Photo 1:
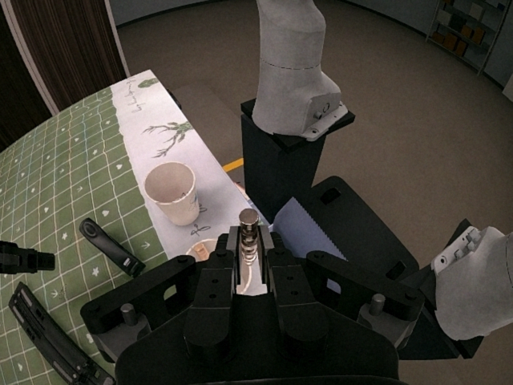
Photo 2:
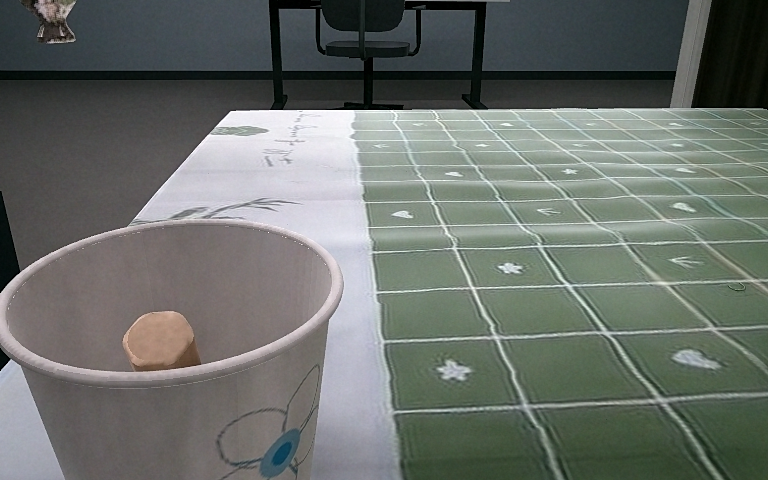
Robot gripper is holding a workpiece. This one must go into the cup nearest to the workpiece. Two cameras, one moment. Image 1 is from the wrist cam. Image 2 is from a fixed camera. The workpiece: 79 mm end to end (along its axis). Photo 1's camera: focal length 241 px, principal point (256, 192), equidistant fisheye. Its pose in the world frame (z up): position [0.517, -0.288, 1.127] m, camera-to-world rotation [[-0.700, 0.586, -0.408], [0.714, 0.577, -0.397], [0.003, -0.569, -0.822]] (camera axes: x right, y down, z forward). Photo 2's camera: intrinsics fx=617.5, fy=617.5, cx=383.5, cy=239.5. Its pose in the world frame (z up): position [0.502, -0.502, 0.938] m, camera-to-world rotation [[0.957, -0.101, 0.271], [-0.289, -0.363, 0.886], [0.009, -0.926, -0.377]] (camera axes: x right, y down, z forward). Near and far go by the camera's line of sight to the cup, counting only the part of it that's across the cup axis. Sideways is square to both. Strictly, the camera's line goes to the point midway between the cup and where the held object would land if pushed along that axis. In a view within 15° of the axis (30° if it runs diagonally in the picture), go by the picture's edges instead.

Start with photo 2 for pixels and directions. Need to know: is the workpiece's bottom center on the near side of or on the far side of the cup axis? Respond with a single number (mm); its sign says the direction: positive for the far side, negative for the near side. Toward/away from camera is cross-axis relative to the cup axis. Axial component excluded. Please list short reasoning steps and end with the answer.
Photo 2: bottom at (57, 41), cup at (182, 276)
Photo 1: bottom at (249, 261), cup at (215, 270)
Let g be the gap along the axis, d the offset away from photo 2's camera, and s the offset to the right in photo 2
s ≈ -18.4 mm
In photo 2 it looks 57.2 mm out along the axis: 0.91 g + 0.41 d + 0.03 s = 57.2
In photo 1 it looks -7.7 mm out along the axis: 0.32 g - 0.88 d - 0.35 s = -7.7
Solving: g = 48.3 mm, d = 33.6 mm
=> 33.6

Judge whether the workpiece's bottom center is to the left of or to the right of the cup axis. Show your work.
Bottom at (57, 41), cup at (182, 276)
Gap along the axis ≈ 48.2 mm
Pushed straight in, it lands at (92, 236)
Its miss has a component of 82.3 px left
Scale that way ≈ 4.46 px/mm
Offset = 82.3 / 4.46 = 18.5 mm
=> left
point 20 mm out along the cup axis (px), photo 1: (212, 264)
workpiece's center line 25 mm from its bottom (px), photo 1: (249, 251)
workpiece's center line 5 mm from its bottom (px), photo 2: (52, 18)
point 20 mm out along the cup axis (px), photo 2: (171, 191)
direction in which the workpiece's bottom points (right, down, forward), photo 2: [0.02, 0.92, 0.39]
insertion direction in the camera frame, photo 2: [-0.01, 0.93, 0.38]
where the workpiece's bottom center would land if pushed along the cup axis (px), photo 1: (250, 276)

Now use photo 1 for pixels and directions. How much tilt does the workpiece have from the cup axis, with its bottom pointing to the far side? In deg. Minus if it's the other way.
-1
